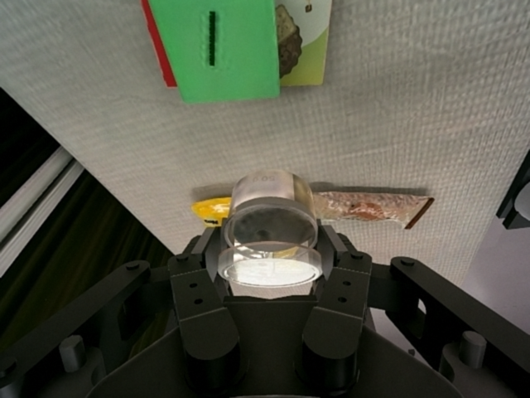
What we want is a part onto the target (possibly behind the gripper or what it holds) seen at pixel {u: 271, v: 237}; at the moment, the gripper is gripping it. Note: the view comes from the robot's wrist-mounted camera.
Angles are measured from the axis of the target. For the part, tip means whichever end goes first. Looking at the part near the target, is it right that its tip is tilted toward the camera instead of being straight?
Yes
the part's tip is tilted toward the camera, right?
yes
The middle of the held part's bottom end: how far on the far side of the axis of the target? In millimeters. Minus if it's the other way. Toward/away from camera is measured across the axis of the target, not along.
6
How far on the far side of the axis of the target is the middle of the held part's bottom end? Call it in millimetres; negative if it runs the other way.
6
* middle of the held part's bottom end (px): (270, 261)
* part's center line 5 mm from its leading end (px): (270, 270)
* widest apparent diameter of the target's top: 96 px
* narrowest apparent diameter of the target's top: 57 px
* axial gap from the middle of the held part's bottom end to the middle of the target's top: 13 mm
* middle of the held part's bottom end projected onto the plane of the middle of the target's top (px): (270, 243)
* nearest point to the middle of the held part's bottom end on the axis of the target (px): (271, 256)
